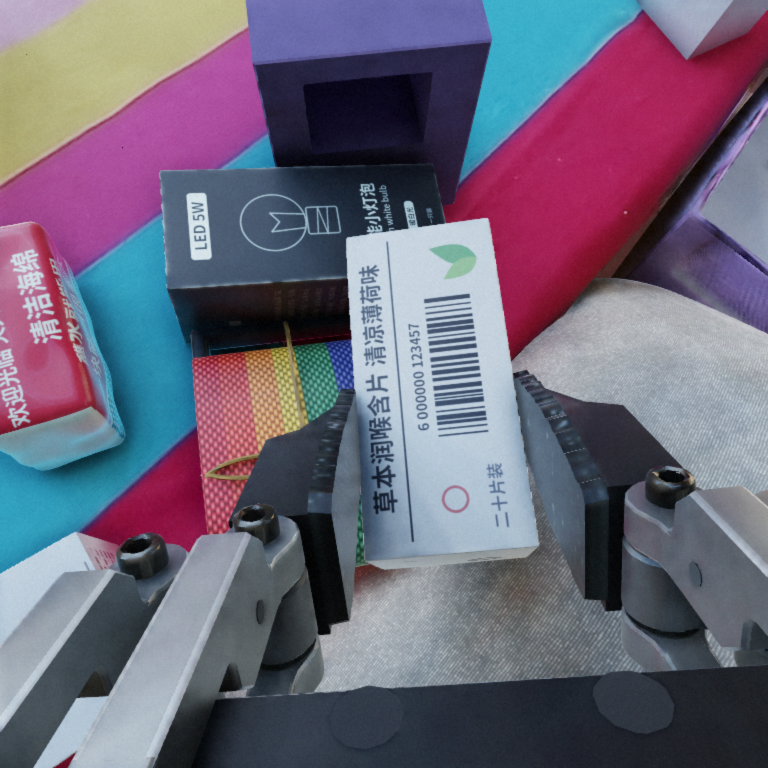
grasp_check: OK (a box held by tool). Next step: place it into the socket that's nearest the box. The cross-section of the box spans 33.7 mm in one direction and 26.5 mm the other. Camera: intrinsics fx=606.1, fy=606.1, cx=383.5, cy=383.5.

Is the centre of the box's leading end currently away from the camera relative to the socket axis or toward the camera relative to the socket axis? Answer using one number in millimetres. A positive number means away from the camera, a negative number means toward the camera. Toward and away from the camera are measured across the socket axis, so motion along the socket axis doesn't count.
-7.8
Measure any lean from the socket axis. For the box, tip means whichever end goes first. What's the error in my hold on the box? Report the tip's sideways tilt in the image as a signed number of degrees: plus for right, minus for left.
4°
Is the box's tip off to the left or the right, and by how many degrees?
The right, 4°
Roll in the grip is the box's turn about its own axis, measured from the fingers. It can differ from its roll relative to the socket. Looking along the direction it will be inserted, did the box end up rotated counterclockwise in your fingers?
Yes
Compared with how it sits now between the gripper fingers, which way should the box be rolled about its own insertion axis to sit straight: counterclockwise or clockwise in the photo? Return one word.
clockwise
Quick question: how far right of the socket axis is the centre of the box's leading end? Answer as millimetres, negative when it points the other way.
7.0
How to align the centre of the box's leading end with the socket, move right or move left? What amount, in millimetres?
left, 7.0 mm
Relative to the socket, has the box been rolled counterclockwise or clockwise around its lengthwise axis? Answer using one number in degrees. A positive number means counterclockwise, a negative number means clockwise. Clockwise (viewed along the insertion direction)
9
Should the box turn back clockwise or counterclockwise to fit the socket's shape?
clockwise
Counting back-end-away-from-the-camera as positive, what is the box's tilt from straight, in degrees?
-4 degrees
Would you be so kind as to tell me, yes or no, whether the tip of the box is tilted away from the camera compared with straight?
Yes
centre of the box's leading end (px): (420, 256)
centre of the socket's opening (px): (368, 116)
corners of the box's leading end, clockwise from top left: (345, 235), (488, 215), (485, 274), (363, 289)
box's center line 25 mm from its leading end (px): (430, 347)
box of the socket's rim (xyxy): [302, 71, 433, 155]
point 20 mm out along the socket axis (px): (378, 174)
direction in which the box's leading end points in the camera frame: [-0.07, -0.93, 0.35]
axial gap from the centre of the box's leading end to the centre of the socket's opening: 51.8 mm
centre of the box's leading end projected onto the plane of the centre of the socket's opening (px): (388, 90)
